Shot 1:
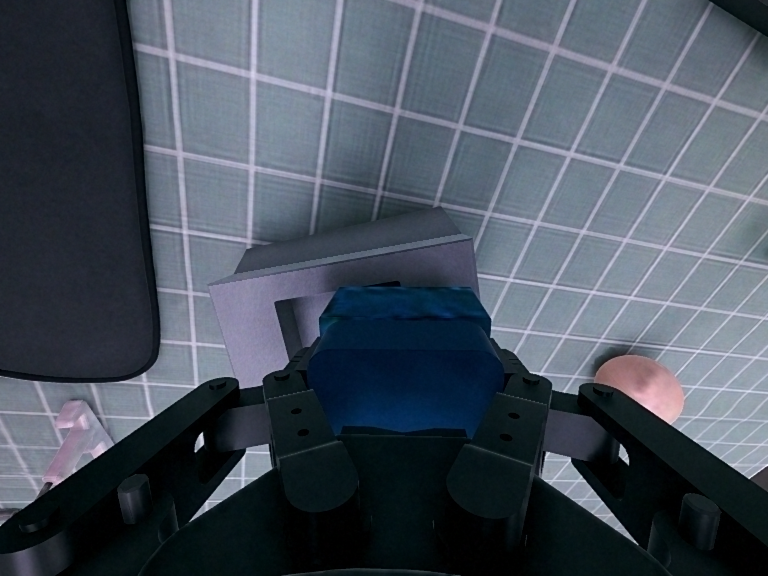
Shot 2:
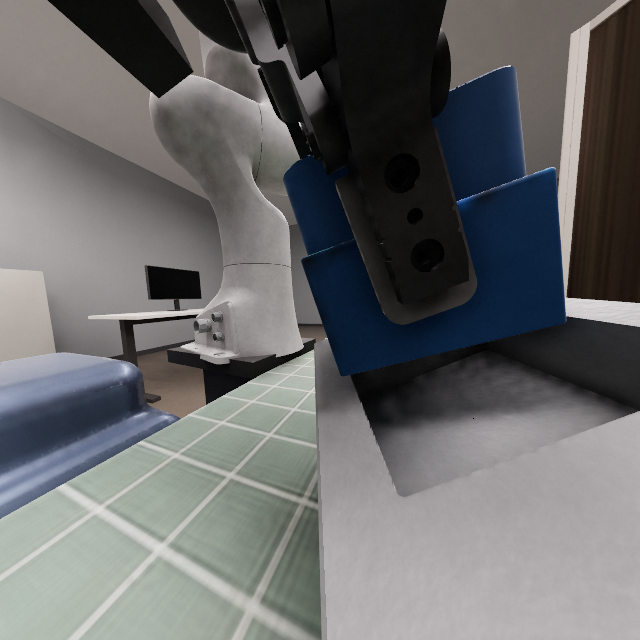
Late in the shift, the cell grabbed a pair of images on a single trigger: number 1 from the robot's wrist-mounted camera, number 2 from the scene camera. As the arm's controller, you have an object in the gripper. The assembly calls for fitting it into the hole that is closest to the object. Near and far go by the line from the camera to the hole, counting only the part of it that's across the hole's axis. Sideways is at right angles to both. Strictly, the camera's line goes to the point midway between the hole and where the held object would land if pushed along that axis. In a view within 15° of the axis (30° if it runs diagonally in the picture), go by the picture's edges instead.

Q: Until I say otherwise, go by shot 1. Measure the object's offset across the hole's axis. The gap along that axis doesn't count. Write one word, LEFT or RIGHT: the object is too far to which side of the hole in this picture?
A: RIGHT
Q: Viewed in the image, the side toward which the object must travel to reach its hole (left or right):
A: Left
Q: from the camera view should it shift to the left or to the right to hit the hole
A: to the left
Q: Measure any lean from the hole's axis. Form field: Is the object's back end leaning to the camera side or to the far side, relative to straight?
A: The back end leans 4° to the far side.
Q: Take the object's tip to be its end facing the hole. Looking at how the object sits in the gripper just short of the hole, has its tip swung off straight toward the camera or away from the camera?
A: Its tip has swung 4° toward the camera.
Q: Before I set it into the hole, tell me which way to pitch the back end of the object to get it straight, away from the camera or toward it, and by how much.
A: Toward the camera by 4°
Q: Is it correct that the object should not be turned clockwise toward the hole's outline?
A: Yes
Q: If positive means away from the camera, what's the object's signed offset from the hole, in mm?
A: -8.5 mm
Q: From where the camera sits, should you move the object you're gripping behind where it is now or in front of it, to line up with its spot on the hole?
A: Behind
